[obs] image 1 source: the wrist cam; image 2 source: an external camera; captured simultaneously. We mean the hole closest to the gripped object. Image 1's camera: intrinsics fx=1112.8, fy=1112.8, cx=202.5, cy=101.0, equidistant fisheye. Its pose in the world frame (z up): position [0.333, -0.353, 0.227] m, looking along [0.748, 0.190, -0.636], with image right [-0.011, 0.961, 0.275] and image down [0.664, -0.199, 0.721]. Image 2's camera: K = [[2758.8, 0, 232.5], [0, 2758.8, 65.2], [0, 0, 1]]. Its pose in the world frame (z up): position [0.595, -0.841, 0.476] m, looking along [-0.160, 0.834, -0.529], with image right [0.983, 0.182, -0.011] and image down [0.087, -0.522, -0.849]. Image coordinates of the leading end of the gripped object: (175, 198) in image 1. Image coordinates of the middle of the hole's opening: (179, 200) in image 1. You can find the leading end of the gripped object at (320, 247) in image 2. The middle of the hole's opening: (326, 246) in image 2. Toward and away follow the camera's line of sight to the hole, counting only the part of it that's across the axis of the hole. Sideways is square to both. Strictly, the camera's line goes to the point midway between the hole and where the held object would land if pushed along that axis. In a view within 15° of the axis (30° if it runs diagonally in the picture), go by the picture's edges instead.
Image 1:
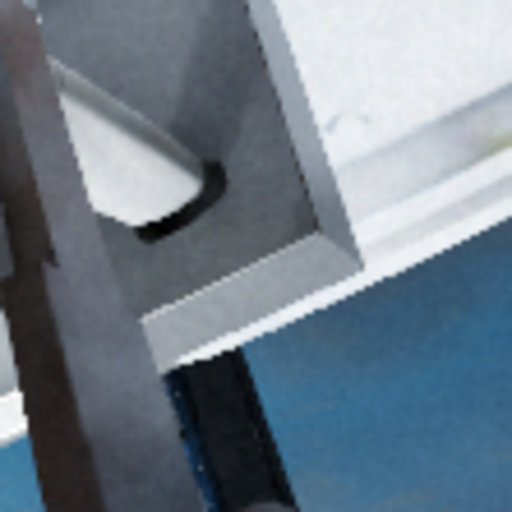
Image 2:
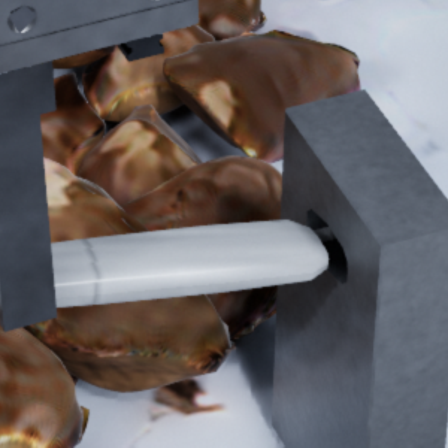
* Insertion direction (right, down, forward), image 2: [0.92, -0.21, 0.32]
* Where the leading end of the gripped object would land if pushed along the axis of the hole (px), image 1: (179, 201)
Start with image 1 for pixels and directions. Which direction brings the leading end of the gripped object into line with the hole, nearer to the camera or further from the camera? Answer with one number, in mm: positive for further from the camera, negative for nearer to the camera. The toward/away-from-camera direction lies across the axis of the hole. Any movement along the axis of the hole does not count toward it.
0.1
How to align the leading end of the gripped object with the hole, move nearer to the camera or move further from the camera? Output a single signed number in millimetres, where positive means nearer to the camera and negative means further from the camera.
-0.1
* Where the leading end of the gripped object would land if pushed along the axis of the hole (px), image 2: (326, 246)
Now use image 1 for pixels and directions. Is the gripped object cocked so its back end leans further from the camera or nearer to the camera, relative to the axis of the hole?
Nearer
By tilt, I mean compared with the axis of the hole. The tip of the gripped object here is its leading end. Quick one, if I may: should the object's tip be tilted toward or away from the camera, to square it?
Toward
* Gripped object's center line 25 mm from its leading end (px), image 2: (222, 257)
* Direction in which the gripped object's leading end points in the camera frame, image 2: [0.93, -0.07, 0.37]
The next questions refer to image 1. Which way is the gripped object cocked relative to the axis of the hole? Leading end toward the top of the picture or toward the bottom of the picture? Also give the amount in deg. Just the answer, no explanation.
2 degrees up
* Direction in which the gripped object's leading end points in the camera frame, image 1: [0.44, 0.35, 0.82]
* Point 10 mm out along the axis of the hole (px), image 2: (287, 256)
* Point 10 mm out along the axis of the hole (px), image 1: (152, 181)
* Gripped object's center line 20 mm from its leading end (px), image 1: (126, 168)
